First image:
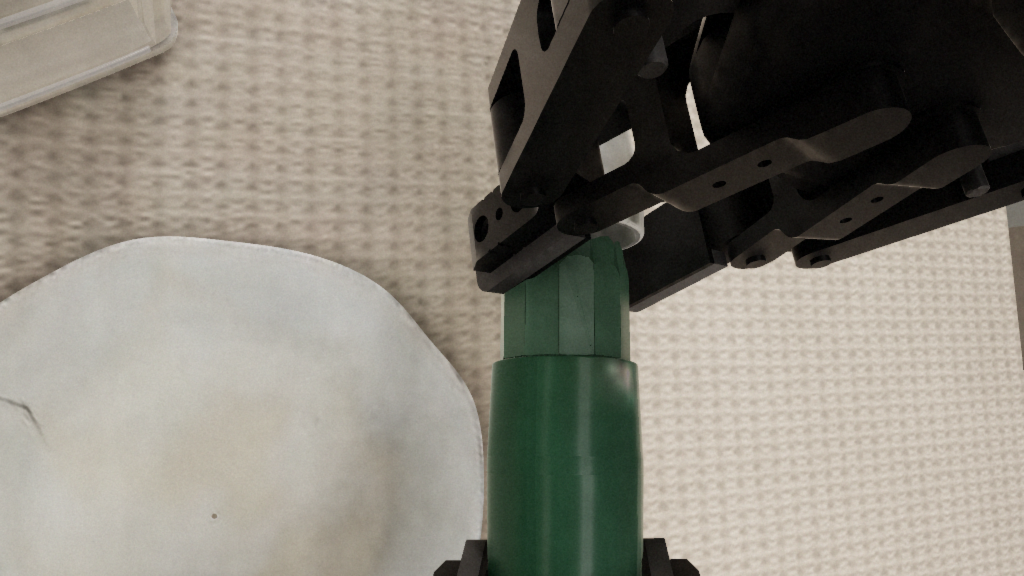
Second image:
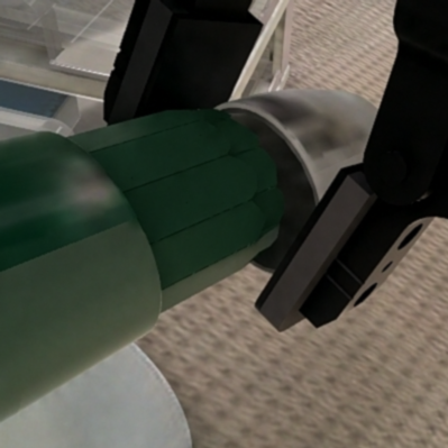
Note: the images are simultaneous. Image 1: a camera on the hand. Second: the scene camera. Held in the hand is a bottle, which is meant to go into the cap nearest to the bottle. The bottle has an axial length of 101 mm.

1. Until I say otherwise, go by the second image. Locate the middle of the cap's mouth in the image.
(255, 195)
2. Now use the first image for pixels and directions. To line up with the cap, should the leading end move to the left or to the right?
right
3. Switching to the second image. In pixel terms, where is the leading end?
(232, 181)
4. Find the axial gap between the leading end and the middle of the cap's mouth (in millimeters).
3.5 mm
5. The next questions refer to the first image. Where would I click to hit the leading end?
(564, 246)
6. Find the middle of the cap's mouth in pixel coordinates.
(571, 237)
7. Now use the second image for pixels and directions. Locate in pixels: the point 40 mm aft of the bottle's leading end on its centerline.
(36, 260)
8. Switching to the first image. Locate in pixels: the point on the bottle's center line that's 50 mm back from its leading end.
(564, 439)
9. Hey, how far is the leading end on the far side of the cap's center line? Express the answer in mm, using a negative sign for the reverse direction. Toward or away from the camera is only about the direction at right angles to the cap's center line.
-4.0
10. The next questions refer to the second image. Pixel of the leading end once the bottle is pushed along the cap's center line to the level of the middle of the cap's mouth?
(245, 176)
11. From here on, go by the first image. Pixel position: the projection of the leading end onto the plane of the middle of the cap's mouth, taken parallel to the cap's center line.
(564, 233)
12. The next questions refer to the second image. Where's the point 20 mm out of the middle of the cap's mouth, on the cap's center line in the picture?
(175, 230)
